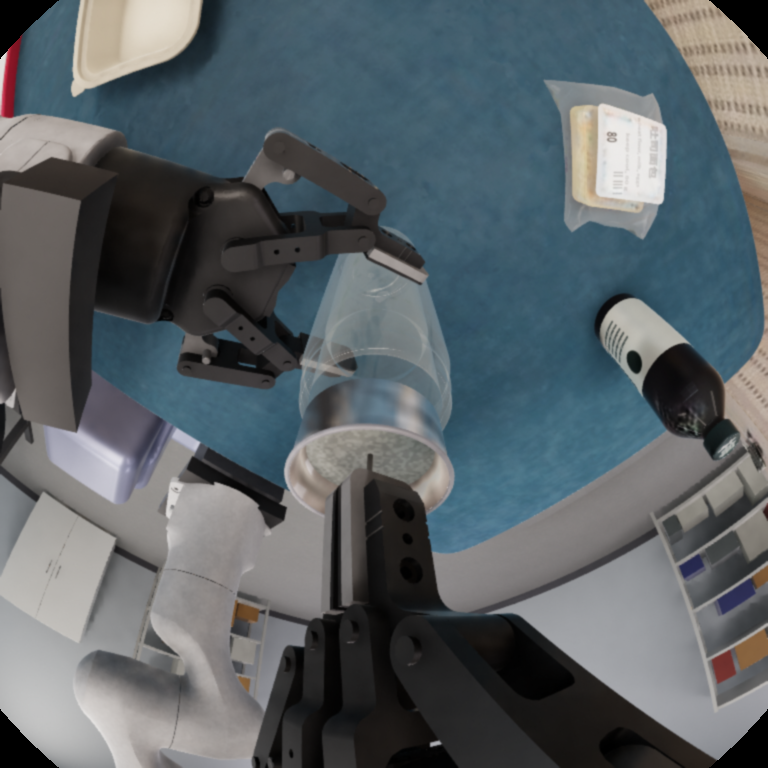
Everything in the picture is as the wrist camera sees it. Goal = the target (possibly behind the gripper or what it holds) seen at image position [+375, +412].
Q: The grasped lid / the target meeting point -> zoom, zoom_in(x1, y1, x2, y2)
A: zoom_in(210, 240, 510, 540)
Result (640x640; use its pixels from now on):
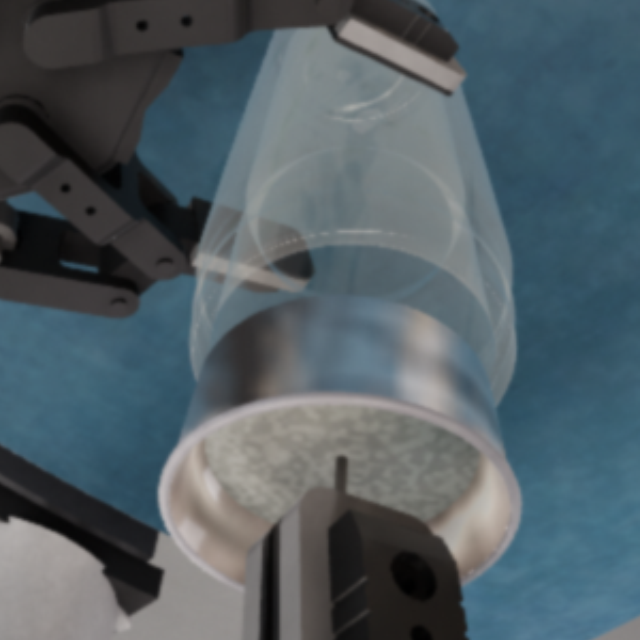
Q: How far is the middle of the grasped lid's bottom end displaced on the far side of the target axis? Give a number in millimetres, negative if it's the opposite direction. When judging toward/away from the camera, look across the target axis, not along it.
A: -7.9
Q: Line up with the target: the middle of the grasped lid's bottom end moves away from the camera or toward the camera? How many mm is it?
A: 7.9 mm away
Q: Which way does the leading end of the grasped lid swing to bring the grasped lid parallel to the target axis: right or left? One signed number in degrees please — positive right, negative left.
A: 0
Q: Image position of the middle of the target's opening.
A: [353, 367]
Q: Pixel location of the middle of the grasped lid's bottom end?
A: [343, 413]
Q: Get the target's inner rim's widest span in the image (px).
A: 289
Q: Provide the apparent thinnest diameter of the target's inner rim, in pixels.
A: 212
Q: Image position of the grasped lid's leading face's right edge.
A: [491, 418]
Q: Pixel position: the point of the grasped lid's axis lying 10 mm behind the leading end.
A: [341, 461]
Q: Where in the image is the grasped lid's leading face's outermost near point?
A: [347, 294]
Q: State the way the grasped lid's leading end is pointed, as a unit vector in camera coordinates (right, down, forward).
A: [0.01, -0.61, 0.79]
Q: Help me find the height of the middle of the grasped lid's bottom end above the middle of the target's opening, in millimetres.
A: 19.7
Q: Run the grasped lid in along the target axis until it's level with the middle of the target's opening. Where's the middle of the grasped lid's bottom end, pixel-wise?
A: [347, 334]
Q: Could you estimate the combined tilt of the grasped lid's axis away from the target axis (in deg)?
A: 0
